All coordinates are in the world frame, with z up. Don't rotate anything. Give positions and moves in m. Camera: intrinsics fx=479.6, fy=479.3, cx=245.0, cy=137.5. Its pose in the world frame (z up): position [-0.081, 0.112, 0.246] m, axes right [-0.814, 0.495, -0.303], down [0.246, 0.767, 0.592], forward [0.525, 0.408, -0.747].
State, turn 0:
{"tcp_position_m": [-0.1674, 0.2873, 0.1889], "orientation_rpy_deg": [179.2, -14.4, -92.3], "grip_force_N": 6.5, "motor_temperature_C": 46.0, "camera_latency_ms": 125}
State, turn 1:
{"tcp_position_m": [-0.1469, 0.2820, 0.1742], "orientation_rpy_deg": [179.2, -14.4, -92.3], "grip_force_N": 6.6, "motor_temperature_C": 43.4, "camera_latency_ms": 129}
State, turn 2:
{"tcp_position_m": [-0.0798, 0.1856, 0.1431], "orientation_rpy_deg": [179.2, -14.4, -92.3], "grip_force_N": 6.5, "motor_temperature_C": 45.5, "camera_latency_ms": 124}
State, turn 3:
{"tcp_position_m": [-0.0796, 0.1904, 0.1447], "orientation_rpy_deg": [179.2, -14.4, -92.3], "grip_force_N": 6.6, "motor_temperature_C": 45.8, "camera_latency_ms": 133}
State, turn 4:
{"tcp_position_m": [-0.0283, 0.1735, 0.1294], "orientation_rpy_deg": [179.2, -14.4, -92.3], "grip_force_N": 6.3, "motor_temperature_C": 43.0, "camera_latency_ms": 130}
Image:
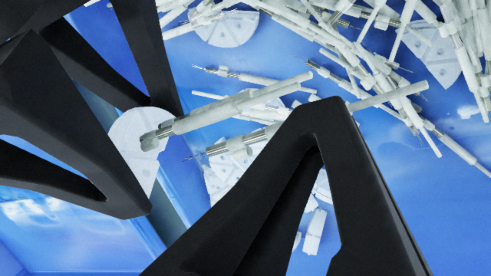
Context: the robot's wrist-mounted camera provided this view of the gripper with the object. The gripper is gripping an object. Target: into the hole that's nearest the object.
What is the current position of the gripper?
[-0.0283, 0.1735, 0.1294]

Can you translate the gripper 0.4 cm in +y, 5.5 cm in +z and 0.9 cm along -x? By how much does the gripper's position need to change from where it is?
[-0.0090, 0.0040, 0.0550]
